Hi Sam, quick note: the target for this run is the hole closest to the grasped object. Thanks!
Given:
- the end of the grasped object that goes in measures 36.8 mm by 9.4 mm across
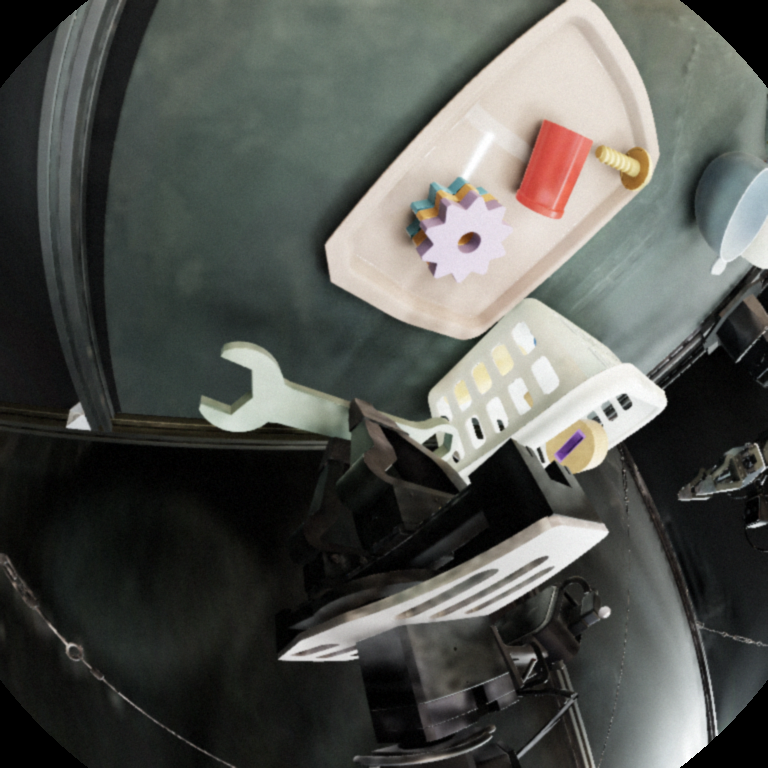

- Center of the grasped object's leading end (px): (450, 448)
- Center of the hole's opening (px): (569, 446)
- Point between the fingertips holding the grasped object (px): (351, 416)
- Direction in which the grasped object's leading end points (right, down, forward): [0.77, 0.30, 0.56]
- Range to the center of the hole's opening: 40.9 cm
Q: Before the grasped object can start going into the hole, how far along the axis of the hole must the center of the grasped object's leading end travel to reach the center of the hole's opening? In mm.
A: Can't tell exactly at this size: roughly 178 to 220 mm. A closer look would help.
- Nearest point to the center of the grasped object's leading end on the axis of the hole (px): (454, 454)
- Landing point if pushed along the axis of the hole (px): (566, 442)
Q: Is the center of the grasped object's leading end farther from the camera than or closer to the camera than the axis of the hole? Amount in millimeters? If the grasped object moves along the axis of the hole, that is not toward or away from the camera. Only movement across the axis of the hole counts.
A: Farther, 4 mm
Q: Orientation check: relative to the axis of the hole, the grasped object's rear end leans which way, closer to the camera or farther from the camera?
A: Closer
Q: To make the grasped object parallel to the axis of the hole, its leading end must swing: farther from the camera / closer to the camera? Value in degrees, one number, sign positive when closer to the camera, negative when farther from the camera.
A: +3
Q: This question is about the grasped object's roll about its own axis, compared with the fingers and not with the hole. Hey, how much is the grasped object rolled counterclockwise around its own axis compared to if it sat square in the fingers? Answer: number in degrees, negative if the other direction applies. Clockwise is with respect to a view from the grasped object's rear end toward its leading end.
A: +15
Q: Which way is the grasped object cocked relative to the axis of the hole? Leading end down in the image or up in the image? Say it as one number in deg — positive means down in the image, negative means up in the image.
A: +11
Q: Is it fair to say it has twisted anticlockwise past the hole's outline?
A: Yes
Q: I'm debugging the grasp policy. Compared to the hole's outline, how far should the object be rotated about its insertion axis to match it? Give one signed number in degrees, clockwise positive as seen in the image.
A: 15°
